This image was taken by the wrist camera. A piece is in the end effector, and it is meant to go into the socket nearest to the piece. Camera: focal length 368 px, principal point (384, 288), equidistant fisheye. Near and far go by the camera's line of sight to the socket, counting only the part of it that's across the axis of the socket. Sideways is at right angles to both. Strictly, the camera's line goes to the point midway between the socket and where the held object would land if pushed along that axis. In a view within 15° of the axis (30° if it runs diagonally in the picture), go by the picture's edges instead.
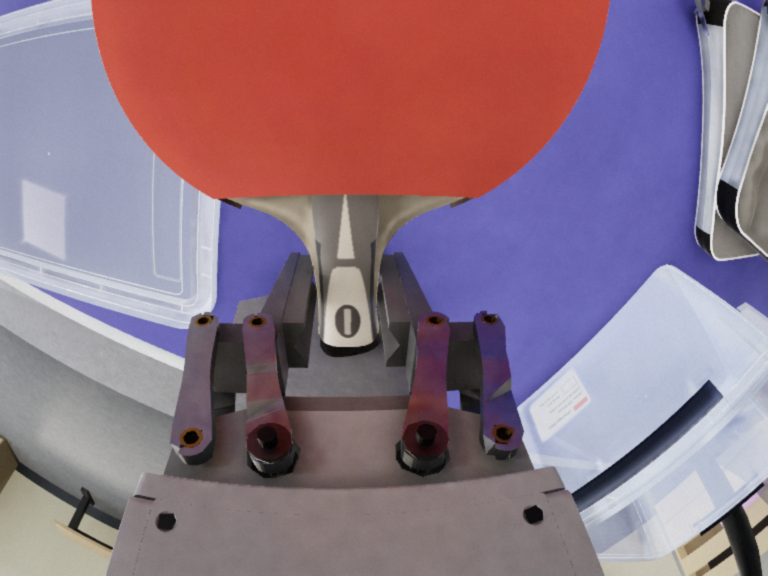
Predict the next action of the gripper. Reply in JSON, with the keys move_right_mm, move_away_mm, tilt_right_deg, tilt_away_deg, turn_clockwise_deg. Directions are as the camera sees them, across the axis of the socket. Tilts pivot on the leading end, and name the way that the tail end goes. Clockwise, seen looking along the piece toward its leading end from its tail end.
{"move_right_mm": 0.1, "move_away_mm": 0.0, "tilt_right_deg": -12, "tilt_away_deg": 12, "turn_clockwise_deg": 0}
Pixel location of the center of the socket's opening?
(351, 336)
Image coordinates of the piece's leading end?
(348, 329)
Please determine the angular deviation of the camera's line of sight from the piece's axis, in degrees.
31.6°
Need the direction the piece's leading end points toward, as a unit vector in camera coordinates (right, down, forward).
[-0.06, 0.62, 0.78]
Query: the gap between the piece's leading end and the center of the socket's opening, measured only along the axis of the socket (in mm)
6.4 mm
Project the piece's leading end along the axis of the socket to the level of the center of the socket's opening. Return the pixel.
(351, 336)
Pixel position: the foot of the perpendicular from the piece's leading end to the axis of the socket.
(348, 329)
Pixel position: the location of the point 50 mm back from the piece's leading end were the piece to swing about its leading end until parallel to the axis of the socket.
(319, 266)
